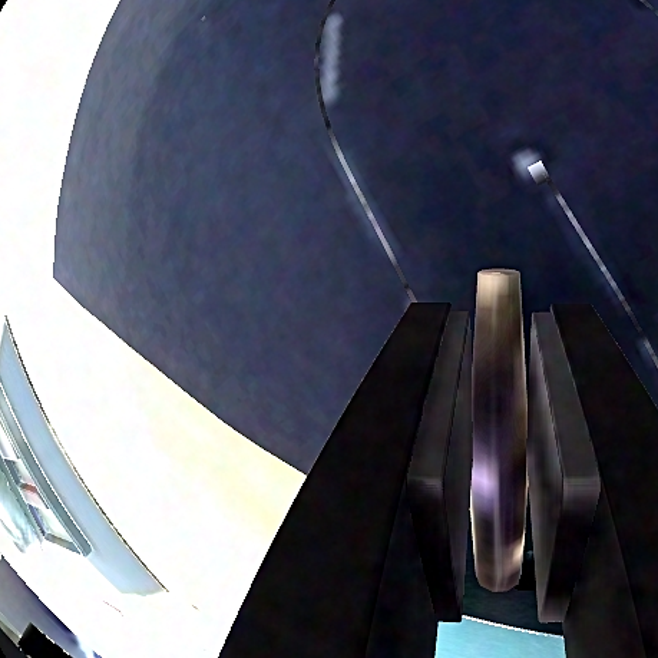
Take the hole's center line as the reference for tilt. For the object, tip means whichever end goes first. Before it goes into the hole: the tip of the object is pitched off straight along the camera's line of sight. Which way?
Toward the lens
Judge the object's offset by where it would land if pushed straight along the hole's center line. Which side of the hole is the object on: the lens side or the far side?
the lens side
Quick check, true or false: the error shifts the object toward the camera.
True
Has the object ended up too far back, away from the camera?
No
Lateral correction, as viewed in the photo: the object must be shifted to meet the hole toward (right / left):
Right
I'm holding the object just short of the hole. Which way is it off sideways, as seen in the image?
Left.
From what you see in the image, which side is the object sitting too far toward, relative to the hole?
The left
